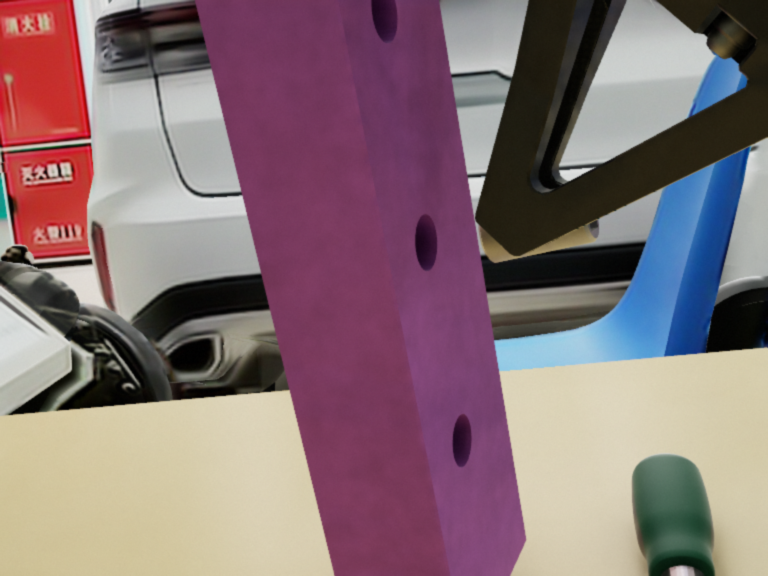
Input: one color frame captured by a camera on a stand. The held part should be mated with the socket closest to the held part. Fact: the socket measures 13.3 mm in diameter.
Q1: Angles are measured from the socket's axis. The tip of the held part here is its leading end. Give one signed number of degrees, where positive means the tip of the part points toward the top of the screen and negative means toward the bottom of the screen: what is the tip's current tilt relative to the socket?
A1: -10
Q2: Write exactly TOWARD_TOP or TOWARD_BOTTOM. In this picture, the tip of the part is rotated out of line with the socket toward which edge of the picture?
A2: TOWARD_BOTTOM
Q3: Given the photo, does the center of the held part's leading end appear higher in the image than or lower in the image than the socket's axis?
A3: Higher
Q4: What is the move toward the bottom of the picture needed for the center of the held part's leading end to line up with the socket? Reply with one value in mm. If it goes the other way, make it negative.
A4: 0.7
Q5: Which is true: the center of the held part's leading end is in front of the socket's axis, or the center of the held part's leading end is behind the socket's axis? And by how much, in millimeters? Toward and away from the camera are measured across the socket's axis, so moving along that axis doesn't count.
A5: 2.2 mm in front
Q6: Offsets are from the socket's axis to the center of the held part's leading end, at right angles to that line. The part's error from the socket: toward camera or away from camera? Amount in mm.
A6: Toward camera, 2.2 mm.
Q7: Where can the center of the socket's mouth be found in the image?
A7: [426, 242]
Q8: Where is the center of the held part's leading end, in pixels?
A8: [488, 237]
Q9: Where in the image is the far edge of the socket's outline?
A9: [437, 242]
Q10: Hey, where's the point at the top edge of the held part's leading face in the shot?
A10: [483, 211]
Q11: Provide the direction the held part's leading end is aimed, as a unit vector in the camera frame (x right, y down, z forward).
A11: [-0.88, 0.18, 0.44]
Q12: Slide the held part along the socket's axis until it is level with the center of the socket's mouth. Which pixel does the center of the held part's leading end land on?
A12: [422, 239]
